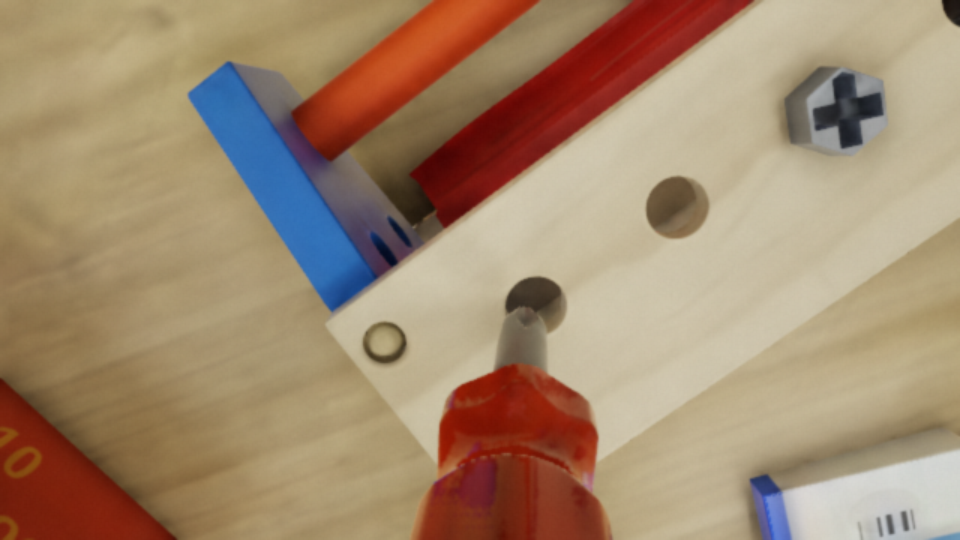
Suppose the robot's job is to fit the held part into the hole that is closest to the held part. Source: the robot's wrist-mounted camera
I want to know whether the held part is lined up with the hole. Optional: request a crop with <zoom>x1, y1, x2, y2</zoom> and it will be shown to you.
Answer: <zoom>410, 220, 590, 400</zoom>
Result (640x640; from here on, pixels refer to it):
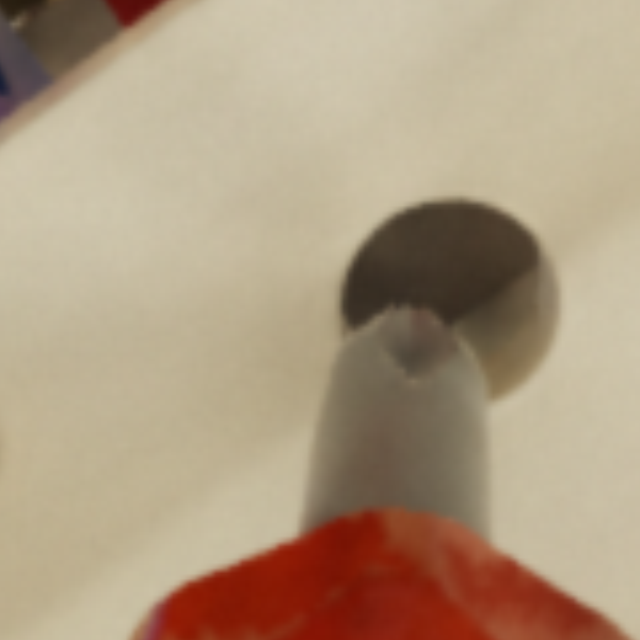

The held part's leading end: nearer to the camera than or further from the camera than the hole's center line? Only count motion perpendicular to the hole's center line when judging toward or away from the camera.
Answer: nearer

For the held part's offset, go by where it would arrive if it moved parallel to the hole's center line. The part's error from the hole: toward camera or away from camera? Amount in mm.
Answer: Toward camera, 1.9 mm.

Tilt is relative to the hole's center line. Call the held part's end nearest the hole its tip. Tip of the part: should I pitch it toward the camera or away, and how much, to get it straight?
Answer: Away, 3°

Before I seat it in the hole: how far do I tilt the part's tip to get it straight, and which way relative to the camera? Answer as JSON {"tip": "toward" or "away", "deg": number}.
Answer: {"tip": "away", "deg": 3}
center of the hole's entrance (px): (450, 306)
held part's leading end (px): (407, 333)
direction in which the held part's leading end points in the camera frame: [0.08, -0.30, 0.95]
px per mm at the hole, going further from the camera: 14.2
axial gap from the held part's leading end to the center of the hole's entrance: 8.9 mm
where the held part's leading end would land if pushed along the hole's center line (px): (396, 297)
